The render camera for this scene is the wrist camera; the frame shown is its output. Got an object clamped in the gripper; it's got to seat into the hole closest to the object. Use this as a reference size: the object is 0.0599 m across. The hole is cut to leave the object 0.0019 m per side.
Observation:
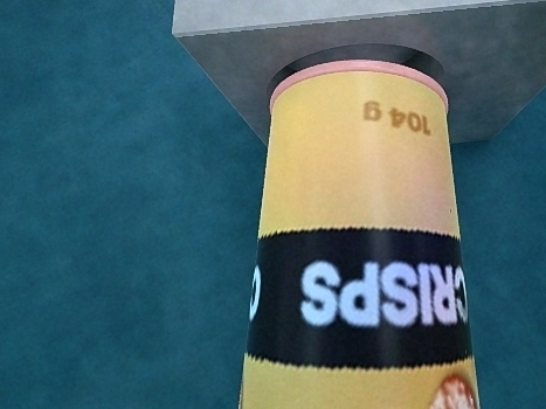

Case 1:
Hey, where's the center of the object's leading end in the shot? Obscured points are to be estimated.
(358, 109)
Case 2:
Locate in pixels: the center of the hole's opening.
(356, 94)
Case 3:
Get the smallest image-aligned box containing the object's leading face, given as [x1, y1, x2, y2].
[270, 58, 447, 142]
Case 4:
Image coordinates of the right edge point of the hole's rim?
(444, 85)
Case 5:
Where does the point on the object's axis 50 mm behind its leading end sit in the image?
(358, 263)
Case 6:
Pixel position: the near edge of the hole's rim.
(351, 44)
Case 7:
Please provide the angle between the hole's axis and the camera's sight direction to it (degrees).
64 degrees
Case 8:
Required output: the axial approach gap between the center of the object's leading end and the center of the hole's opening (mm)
7 mm
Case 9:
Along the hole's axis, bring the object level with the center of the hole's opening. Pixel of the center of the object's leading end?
(356, 91)
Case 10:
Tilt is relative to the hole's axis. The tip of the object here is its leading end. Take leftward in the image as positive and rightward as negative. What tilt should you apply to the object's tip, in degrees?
5°
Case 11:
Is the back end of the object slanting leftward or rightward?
It slants leftward.
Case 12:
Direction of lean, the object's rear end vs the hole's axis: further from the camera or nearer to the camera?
nearer
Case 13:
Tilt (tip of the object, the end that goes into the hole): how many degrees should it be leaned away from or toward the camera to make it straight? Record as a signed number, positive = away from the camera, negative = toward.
-4°
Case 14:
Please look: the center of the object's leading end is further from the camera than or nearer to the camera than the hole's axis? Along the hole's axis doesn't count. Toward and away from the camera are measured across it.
nearer
